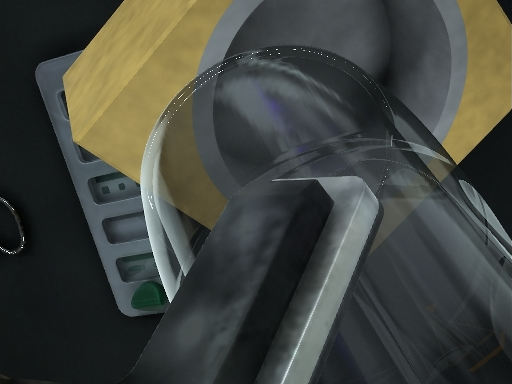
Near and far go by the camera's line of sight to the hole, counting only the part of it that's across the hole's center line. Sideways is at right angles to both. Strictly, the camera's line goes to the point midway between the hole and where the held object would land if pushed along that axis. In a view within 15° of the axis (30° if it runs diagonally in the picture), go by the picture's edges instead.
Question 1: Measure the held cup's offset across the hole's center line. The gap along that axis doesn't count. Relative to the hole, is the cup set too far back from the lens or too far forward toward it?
Too far forward toward the lens, 4.5 mm.
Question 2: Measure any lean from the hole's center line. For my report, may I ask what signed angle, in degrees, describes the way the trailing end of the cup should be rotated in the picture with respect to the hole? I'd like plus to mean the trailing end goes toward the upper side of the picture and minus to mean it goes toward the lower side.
+5°
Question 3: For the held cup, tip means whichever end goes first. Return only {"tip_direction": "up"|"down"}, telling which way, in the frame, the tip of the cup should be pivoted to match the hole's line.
{"tip_direction": "down"}
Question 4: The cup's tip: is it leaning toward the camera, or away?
away
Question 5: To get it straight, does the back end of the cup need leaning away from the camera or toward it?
Away from the camera
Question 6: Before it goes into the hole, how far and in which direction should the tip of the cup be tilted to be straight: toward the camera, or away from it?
2° toward the camera
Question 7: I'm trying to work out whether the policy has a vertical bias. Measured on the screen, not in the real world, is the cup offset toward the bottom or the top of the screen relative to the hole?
Bottom
